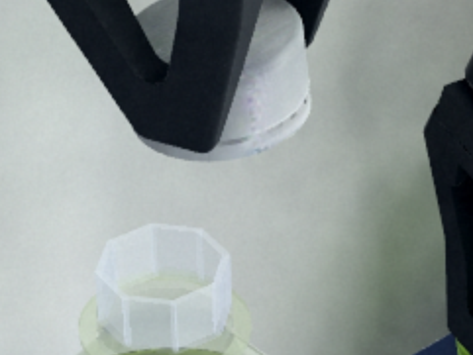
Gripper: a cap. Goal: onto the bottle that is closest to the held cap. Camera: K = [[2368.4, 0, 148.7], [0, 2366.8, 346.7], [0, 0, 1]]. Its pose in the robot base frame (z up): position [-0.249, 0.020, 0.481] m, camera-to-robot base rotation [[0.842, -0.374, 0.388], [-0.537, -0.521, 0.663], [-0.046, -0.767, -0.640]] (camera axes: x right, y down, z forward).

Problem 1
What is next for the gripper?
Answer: Swing the cap's upper end 4° right, pivoting on its bottom. Shift the cap 11.4 mm left and 1.2 mm to the far side. Then guide it straight on.
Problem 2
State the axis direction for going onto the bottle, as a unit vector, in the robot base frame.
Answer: [0.00, 0.00, -1.00]
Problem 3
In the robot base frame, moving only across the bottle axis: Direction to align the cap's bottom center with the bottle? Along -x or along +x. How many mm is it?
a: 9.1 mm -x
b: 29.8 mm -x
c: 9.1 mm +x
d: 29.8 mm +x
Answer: a
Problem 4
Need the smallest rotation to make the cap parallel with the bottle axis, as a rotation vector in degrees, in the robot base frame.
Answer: [3, 3, 0]
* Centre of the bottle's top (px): (162, 263)
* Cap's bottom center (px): (220, 109)
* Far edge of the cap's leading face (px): (217, 60)
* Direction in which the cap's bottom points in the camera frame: [0.12, 0.77, 0.63]
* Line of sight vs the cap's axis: 56°
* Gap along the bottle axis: 33.7 mm
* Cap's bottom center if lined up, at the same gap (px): (153, 108)
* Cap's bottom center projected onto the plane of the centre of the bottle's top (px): (225, 264)
